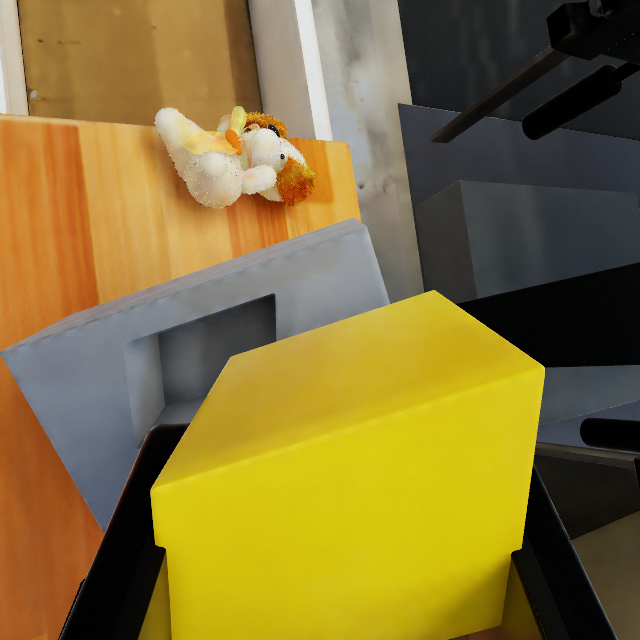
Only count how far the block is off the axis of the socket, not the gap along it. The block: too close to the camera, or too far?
Too close
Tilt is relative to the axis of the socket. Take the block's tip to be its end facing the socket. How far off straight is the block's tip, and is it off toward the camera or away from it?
2.2°, away from the camera
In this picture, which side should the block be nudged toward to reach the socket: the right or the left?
It should be nudged toward the left.
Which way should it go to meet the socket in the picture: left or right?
Left
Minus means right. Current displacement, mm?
-27.4 mm
